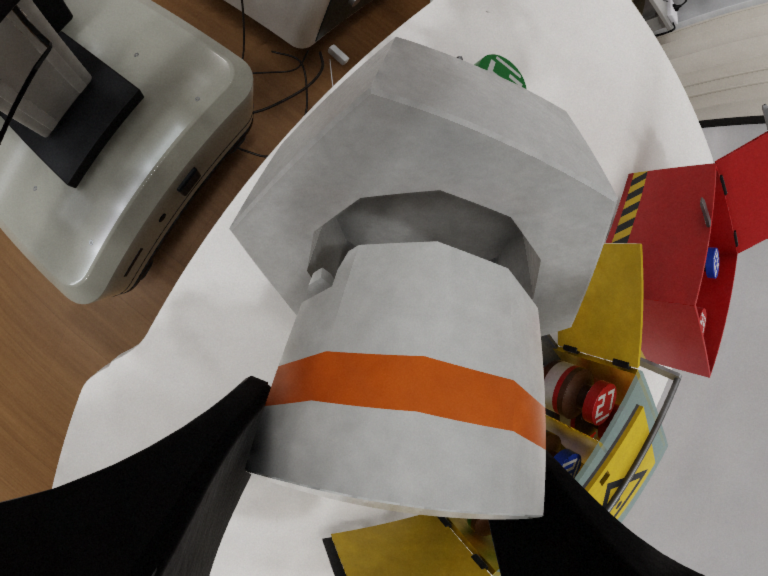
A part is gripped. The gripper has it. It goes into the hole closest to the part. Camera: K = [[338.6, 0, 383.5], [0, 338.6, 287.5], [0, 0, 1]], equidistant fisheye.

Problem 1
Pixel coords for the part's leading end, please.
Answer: (419, 325)
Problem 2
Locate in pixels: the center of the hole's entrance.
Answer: (422, 284)
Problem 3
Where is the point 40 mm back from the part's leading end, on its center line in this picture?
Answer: (396, 473)
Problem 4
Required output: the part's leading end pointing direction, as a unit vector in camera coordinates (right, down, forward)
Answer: [0.17, -0.77, 0.61]
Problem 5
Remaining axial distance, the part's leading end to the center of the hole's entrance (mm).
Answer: 10.0 mm
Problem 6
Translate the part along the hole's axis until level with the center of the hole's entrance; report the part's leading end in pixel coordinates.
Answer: (422, 295)
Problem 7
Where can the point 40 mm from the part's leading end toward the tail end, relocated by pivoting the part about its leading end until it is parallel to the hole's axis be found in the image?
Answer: (403, 475)
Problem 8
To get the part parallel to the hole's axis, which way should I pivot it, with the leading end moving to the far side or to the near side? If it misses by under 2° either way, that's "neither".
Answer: near side
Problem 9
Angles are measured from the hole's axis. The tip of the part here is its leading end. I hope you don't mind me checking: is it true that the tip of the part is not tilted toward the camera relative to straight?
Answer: Yes
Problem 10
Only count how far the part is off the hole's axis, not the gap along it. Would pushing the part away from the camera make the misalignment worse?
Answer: Yes
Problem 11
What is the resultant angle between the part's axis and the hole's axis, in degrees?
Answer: 4°
